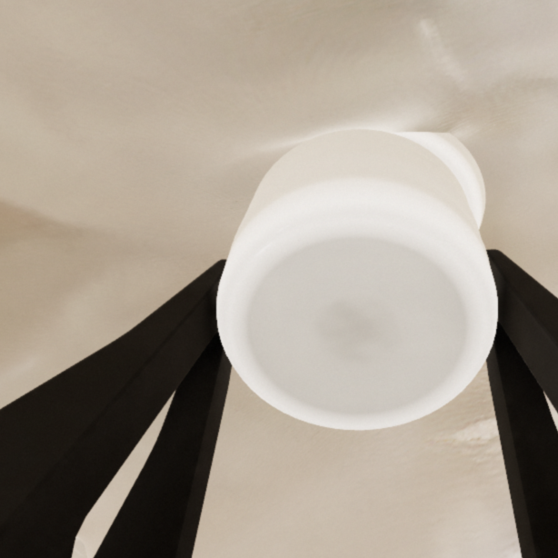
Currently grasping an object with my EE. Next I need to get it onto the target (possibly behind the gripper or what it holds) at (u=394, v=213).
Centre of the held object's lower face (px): (360, 234)
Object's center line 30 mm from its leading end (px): (357, 316)
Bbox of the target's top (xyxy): [322, 136, 474, 283]
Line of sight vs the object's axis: 30.5°
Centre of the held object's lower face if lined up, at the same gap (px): (355, 273)
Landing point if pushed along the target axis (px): (399, 181)
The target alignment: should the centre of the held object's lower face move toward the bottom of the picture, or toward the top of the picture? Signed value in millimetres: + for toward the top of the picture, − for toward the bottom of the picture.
-10.6
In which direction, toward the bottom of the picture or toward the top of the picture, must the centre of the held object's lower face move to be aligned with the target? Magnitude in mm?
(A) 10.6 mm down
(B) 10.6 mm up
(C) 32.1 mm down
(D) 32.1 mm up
A
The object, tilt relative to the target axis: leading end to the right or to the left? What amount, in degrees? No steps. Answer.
Left, 16.5°
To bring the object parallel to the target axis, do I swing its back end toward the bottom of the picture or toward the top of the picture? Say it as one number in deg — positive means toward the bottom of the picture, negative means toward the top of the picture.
-5.6
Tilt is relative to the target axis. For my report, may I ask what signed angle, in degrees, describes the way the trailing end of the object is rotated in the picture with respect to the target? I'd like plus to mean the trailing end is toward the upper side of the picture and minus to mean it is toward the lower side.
-5.6°
